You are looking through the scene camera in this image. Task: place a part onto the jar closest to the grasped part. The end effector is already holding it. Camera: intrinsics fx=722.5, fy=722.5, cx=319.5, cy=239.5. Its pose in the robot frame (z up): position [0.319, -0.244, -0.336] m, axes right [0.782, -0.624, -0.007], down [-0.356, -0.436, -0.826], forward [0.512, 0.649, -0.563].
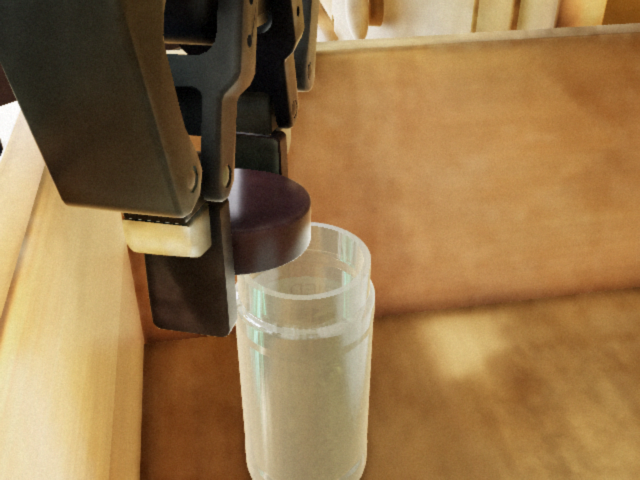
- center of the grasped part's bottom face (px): (232, 236)
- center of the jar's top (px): (303, 257)
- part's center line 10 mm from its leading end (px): (231, 204)
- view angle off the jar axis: 54°
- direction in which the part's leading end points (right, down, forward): [-0.03, 0.89, 0.46]
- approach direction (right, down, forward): [0.01, 0.83, 0.56]
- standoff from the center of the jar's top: 6 mm
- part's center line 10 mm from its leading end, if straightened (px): (230, 206)
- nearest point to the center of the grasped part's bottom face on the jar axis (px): (303, 240)
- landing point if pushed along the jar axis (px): (234, 253)
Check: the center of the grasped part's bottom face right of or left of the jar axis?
left
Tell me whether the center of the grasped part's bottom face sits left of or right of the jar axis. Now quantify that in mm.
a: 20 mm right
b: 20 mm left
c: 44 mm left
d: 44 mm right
b
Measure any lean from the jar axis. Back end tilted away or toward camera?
away
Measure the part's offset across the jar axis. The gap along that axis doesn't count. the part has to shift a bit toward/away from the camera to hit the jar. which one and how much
toward, 4 mm
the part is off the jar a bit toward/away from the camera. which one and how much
away, 4 mm
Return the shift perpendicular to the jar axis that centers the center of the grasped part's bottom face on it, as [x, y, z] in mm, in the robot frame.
[14.2, -14.3, 0.0]
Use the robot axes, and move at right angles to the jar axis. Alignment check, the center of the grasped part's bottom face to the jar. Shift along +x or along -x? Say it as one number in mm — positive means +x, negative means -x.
14
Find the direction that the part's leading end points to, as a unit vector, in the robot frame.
[-0.10, -0.07, -0.99]
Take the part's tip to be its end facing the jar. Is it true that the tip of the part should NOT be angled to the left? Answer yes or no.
yes
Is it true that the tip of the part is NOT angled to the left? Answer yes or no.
no
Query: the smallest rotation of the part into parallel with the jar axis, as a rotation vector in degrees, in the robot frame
[4, -6, 0]
